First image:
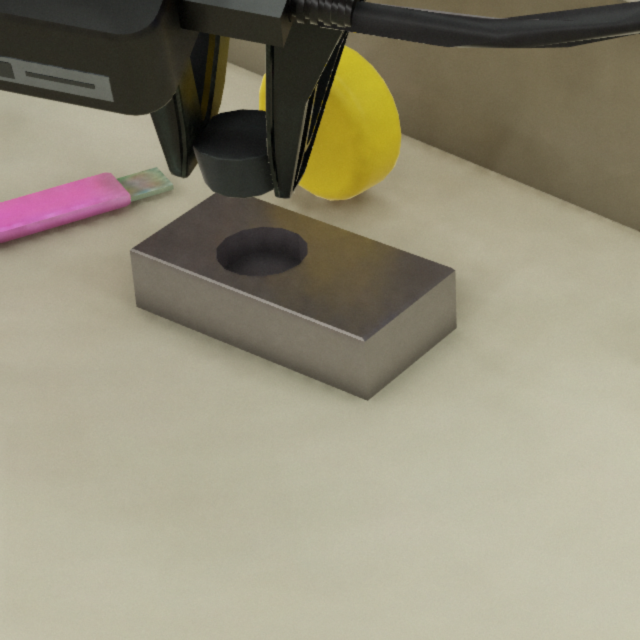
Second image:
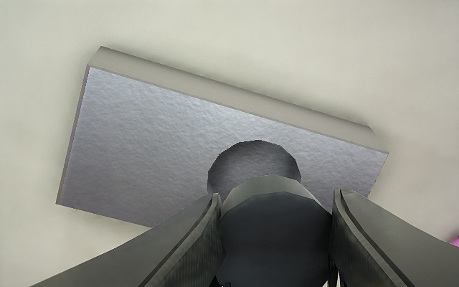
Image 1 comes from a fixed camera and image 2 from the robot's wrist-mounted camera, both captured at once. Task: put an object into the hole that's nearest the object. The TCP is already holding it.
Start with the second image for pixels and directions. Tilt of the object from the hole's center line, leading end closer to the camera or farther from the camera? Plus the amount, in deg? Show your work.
Leading end at (267, 216)
10 mm back along its center line: (274, 246)
If it were straight, that would be at (274, 247)
The difference has a component of 1.0 px closer to the camera
At about 4.86 px/mm, that's 1.0 / 4.86 = 0.2 mm
Its rear end leans asin(0.2 / 10) = 1° that way, so its leading end points farther from the camera
Answer: 1° farther
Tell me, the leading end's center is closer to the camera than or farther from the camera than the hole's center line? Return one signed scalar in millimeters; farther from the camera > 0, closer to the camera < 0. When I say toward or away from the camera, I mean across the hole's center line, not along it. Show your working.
The second image: leading end at (267, 216), hole at (254, 183)
The first image: leading end at (245, 179), hole at (261, 251)
Let g be the gap along the axis, d the offset away from the second image's camera, and s the offset to the right in the second image
s ≈ 1.5 mm
In the second image it looks 6.6 mm out along the axis: 0.48 g + 0.88 d - 0.01 s = 6.6
In the first image it looks 16.7 mm out along the axis: 0.85 g + 0.51 d + 0.11 s = 16.7
Solving: g = 22.2 mm, d = -4.6 mm
Answer: -4.6
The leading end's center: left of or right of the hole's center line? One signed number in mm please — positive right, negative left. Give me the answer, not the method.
1.5
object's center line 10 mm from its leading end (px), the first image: (241, 141)
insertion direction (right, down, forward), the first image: [0.05, 0.83, 0.56]
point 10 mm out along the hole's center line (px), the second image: (258, 205)
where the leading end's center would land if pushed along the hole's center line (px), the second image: (257, 165)
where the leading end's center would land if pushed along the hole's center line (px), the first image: (252, 261)
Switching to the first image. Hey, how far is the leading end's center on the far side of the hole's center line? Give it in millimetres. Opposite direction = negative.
-4.1
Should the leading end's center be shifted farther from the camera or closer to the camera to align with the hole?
farther
